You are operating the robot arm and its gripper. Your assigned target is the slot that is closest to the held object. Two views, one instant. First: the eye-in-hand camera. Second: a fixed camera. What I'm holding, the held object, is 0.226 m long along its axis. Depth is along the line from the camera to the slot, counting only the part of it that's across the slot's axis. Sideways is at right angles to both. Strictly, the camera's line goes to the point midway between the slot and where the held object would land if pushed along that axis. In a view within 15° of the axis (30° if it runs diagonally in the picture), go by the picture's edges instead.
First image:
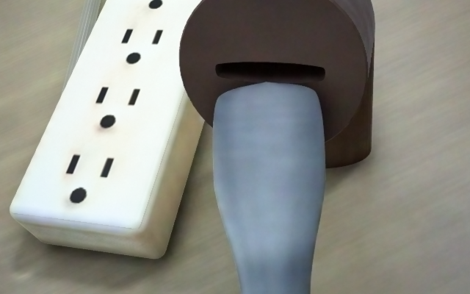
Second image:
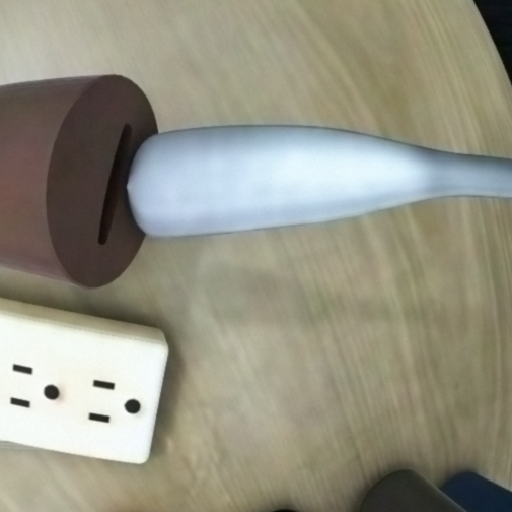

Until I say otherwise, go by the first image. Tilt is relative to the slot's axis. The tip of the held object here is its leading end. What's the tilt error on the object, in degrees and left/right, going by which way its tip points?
12° left
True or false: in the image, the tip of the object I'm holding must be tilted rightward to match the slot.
True
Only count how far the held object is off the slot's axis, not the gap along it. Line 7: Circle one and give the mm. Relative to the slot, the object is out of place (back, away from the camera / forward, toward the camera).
Back, away from the camera, 1.9 mm
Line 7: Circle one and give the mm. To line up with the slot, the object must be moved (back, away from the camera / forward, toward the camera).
Forward, toward the camera, 1.9 mm
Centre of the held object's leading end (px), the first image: (267, 85)
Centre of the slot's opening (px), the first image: (269, 73)
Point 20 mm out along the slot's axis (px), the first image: (248, 113)
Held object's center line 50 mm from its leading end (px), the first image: (268, 232)
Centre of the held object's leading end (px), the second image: (128, 186)
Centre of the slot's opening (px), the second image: (115, 183)
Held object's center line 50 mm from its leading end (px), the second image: (377, 177)
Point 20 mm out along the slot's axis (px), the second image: (207, 195)
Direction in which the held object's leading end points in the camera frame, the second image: [-0.98, -0.01, 0.20]
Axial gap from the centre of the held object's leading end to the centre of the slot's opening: 2.1 mm
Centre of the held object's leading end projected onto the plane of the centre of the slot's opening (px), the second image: (119, 185)
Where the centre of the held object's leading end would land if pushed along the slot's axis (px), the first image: (268, 81)
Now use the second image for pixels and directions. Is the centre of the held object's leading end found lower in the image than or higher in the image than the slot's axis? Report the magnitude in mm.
Lower, 0.5 mm
